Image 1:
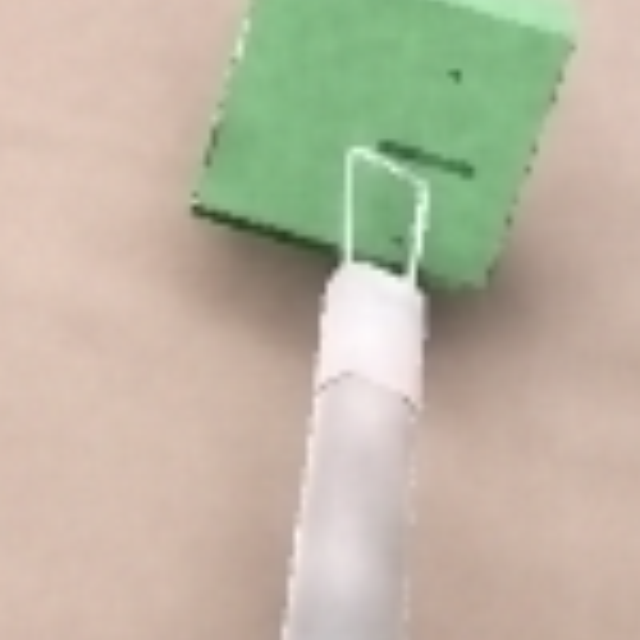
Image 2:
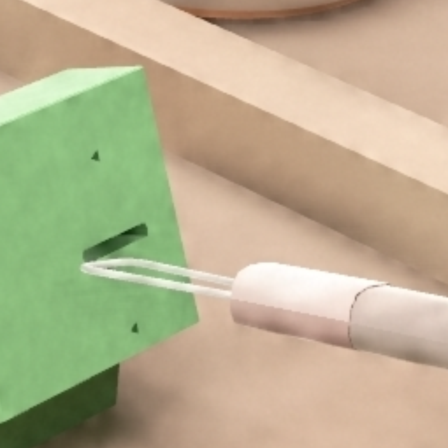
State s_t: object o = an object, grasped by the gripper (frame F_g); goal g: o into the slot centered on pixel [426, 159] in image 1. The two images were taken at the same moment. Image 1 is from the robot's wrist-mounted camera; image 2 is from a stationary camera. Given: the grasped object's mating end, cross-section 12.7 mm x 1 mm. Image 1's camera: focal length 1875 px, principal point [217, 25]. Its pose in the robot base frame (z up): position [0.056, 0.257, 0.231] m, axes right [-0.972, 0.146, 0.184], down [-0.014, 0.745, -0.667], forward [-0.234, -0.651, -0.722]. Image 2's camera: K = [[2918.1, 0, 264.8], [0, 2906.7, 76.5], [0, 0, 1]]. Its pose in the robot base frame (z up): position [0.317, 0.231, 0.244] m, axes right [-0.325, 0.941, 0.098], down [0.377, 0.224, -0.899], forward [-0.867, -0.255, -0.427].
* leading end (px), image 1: [388, 162]
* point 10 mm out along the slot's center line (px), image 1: [425, 193]
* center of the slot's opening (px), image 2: [115, 243]
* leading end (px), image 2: [101, 263]
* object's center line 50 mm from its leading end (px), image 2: [385, 322]
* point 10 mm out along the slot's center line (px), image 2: [165, 243]
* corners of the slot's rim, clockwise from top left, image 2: [81, 251], [146, 221], [149, 235], [84, 265]
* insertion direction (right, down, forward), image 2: [-0.74, 0.03, 0.67]
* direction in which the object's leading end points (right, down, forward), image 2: [-0.79, -0.12, 0.61]
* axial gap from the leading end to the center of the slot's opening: 1.3 mm
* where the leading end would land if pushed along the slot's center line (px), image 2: [94, 263]
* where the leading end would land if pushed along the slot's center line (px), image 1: [388, 157]
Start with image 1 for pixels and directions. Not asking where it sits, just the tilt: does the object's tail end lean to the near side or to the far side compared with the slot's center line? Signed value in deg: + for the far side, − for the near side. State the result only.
9.4
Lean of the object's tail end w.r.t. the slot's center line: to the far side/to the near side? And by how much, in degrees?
far side, 9.4°
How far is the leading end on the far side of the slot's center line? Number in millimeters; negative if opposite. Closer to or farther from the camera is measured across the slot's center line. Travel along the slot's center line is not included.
0.2
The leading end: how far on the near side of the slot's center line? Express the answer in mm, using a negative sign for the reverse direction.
-0.2
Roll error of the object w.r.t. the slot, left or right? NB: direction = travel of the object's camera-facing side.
right
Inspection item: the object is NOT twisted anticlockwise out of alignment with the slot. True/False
True
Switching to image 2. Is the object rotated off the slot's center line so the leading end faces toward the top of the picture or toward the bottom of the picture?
up
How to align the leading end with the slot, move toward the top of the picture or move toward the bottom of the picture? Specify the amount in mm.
up, 2.9 mm
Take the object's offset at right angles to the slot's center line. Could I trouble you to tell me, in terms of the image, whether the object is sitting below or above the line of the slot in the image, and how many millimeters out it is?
Below, 2.9 mm
